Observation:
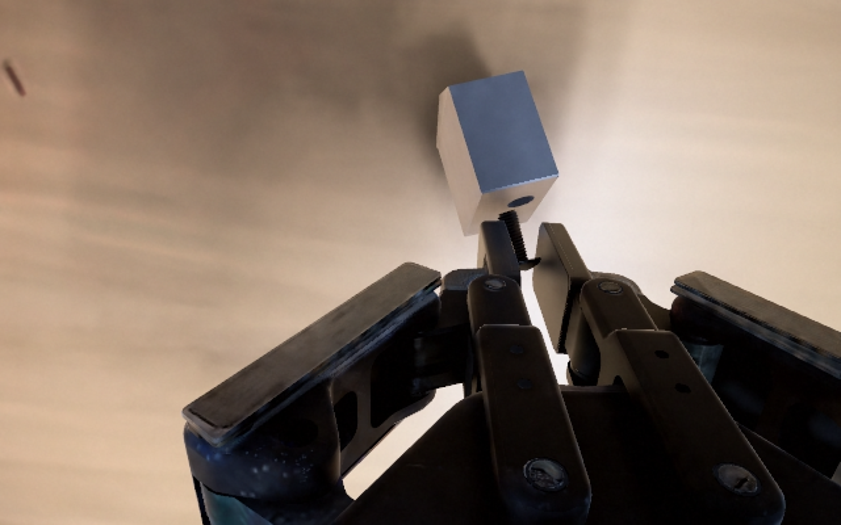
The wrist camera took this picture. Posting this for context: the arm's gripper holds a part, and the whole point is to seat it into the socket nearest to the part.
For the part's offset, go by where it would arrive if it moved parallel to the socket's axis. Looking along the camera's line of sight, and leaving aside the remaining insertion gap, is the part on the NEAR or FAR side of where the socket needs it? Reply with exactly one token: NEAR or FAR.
NEAR

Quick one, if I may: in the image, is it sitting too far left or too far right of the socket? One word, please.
left

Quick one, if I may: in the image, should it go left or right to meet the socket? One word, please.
right

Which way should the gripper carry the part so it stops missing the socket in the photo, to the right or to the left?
It should carry it to the right.

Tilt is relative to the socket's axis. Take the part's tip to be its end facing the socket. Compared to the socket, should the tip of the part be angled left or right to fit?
Left.

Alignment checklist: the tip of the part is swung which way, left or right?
right

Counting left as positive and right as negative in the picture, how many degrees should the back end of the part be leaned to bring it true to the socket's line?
-4°

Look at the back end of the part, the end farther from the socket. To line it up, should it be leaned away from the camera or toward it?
Toward it

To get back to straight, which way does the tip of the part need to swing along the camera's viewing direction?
Away from the camera
